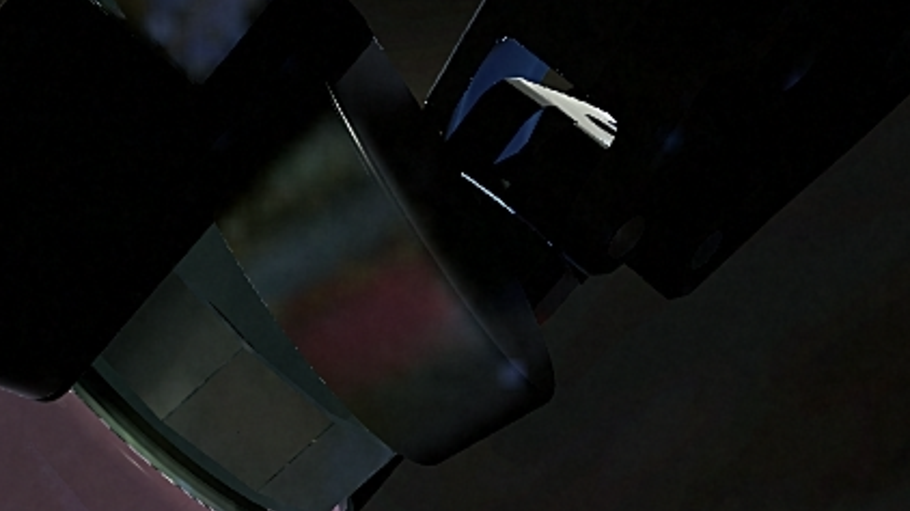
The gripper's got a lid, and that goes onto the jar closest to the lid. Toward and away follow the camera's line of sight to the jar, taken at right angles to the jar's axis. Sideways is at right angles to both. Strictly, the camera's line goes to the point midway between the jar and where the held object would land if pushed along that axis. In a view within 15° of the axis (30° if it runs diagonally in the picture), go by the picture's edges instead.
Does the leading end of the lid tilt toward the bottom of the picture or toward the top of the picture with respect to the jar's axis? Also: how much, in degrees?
up, 11°

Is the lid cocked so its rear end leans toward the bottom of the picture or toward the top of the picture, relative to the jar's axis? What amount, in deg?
down, 11°
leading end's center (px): (312, 252)
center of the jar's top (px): (266, 291)
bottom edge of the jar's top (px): (412, 442)
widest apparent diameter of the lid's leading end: 517 px
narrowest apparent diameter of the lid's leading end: 120 px
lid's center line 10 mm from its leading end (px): (408, 195)
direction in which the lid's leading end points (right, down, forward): [-0.87, 0.48, 0.12]
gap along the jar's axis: 5.5 mm
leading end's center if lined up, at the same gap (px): (311, 251)
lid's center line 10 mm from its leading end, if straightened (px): (395, 176)
